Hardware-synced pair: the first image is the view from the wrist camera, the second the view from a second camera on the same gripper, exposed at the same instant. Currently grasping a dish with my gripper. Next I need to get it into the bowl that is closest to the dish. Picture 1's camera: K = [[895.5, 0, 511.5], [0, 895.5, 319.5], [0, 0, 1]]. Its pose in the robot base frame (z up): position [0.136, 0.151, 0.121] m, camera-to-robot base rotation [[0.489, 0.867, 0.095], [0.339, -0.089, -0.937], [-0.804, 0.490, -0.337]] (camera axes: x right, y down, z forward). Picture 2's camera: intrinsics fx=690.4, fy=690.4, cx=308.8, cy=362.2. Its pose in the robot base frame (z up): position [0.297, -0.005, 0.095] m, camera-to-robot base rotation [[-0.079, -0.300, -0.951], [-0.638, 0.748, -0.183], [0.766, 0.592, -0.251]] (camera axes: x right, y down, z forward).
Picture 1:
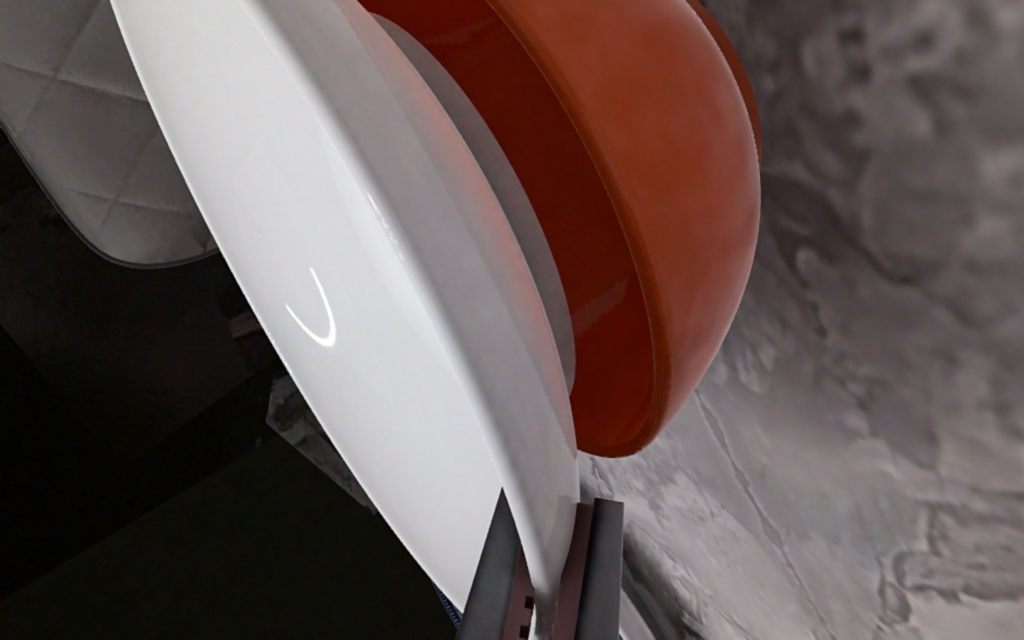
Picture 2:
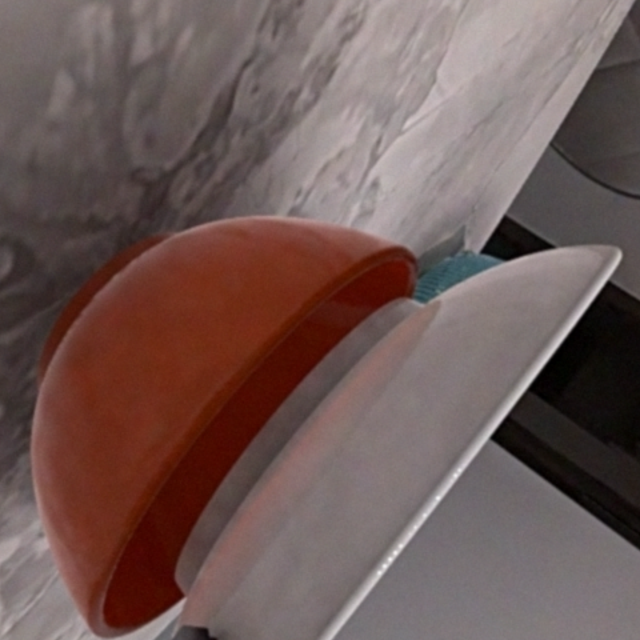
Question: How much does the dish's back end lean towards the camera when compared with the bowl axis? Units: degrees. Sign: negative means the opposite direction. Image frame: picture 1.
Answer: 0
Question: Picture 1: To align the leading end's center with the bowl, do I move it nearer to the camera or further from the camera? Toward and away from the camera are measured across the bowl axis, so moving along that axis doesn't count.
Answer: nearer
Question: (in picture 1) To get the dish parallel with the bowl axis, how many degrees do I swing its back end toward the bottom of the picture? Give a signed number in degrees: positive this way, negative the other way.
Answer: +1
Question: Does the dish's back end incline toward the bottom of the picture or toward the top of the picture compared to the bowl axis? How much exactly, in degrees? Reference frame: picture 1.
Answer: 1 deg up
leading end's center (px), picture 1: (441,226)
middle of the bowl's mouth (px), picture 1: (464,212)
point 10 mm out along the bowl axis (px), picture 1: (421,235)
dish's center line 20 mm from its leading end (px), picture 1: (354,271)
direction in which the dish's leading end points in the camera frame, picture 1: [0.81, -0.48, 0.34]
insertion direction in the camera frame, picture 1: [0.80, -0.49, 0.34]
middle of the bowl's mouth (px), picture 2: (277,448)
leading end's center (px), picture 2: (302,442)
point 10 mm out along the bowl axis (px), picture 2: (308,473)
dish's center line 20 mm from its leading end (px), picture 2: (366,495)
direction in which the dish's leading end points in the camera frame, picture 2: [-0.76, -0.60, 0.24]
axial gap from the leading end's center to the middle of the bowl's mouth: 0.0040 m
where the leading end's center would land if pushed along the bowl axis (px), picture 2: (290,432)
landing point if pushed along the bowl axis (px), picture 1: (457,217)
